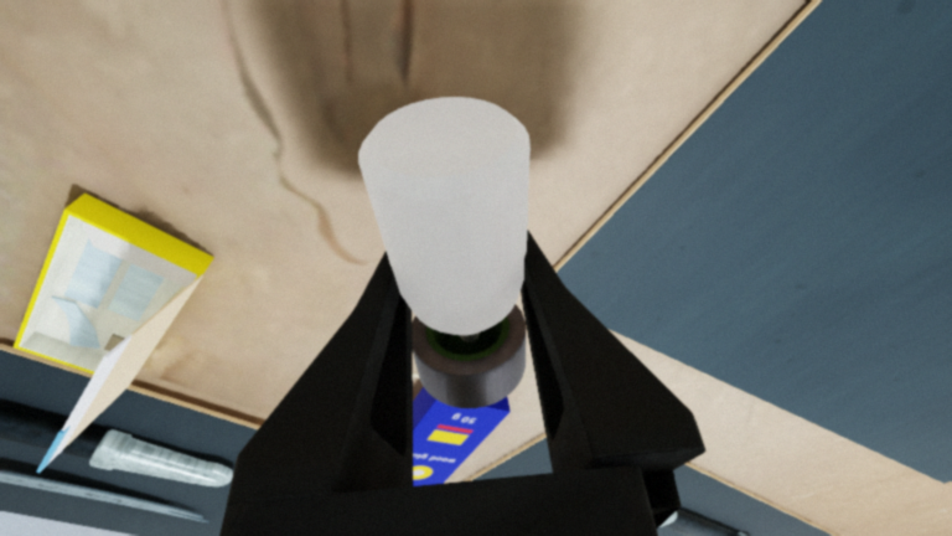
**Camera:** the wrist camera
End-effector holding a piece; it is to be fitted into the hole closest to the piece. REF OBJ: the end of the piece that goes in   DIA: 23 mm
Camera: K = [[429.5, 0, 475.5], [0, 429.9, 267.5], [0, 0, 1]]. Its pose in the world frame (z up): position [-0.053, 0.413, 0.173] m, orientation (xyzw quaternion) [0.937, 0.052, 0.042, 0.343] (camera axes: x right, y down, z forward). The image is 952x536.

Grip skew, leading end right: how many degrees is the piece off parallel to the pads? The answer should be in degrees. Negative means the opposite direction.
-1

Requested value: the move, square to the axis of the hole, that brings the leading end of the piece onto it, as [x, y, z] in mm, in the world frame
[-0.8, -0.2, -4.1]

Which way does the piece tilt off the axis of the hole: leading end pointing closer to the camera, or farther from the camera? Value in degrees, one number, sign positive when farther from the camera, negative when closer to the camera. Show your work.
If it were straight, the piece would be seen about 41° from end-on
It's seen about 34° from end-on
Its rear end leans 41 - 34 = 7° closer to the camera, so its leading end points farther from the camera
So: 7

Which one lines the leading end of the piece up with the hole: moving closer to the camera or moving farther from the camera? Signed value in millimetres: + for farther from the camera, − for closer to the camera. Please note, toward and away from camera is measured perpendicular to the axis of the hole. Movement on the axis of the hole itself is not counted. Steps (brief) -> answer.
Leading end at [469, 333], hole at [467, 326]
Gap along the axis ≈ 0.5 mm
Pushed straight in, it lands at [469, 334]
Its miss has a component of 8.4 px closer to the camera
Scale that way ≈ 2.03 px/mm
Offset = 8.4 / 2.03 = 4.1 mm
So: 4.1

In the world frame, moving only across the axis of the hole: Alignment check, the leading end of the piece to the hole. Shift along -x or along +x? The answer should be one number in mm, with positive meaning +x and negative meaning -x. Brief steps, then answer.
Move right ≈ -0.5 mm, along [0.98, 0.19, -0.06]
Move farther from the camera ≈ 4.1 mm, along [-0.06, -0.01, -1.00]
x: -0.5 × 0.98 + 4.1 × -0.06 = -0.7 mm
So: -0.7

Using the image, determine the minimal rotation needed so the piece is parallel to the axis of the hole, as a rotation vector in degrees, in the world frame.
[-7, -1, 0]
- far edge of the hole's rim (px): [464, 302]
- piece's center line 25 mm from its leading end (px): [463, 291]
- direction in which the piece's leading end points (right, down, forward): [0.06, 0.67, 0.74]
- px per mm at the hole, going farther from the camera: 2.0
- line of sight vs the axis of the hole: 42 deg
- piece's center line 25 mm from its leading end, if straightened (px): [463, 284]
